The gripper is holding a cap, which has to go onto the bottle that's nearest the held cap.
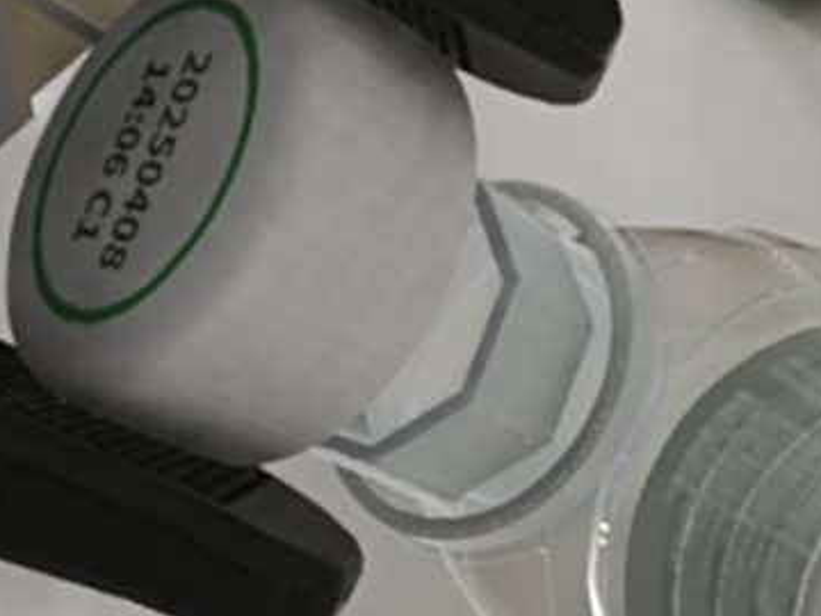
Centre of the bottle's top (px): [375, 302]
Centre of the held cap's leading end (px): [306, 241]
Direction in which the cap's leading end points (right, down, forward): [0.72, 0.41, 0.55]
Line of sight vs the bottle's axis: 43.2 deg
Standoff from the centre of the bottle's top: 19 mm
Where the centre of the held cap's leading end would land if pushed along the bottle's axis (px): [471, 333]
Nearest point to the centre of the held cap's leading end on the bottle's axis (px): [210, 212]
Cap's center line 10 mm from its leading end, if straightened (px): [206, 184]
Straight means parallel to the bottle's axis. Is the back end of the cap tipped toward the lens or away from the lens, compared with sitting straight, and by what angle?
Away from the lens, 8.7°
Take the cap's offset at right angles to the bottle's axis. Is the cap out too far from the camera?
No
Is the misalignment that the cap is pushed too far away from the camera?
No
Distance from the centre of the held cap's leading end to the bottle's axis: 10 mm
